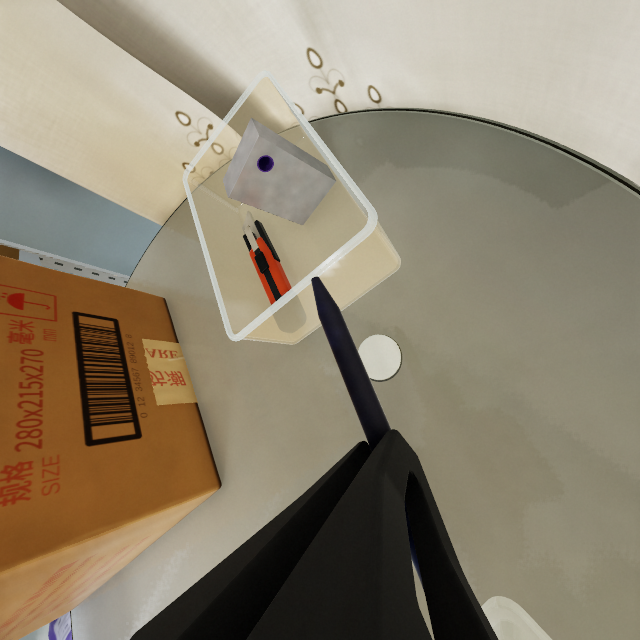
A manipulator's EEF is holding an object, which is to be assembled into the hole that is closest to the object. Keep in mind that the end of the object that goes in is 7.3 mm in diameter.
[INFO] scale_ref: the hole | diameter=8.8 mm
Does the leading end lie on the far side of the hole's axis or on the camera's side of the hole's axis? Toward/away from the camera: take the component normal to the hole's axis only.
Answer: Camera's side
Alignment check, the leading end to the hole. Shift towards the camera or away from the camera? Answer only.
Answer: Away
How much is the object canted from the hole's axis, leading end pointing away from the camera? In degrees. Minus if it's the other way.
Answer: -5
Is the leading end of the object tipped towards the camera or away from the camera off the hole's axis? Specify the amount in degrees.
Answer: Towards, 5°
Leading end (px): (314, 277)
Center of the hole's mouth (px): (265, 163)
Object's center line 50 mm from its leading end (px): (356, 380)
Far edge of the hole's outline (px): (268, 170)
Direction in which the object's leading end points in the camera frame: [-0.35, -0.88, 0.34]
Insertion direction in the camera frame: [-0.34, -0.84, 0.41]
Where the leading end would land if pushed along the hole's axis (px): (264, 160)
